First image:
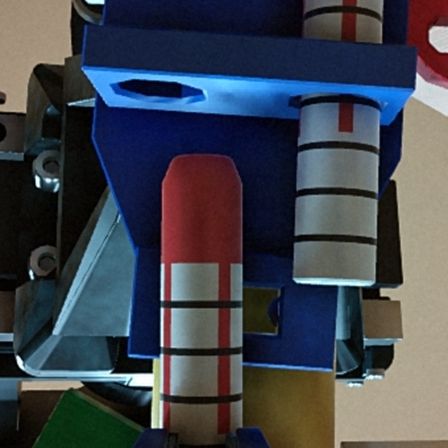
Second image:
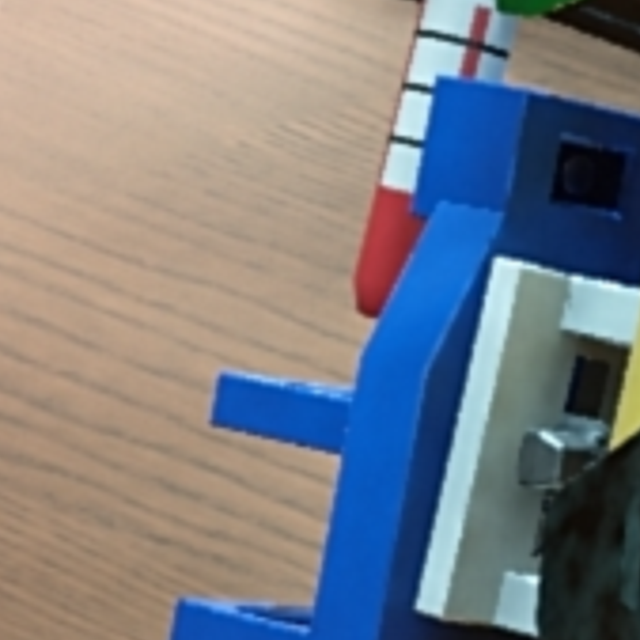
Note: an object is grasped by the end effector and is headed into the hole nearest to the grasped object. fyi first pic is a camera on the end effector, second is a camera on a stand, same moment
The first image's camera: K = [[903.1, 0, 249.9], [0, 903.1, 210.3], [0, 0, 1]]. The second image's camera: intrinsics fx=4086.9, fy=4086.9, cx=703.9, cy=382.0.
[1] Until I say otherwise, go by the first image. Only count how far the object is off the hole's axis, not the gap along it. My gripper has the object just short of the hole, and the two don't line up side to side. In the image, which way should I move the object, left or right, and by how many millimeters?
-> Left, 5 mm
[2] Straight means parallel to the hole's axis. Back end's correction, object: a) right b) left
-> b
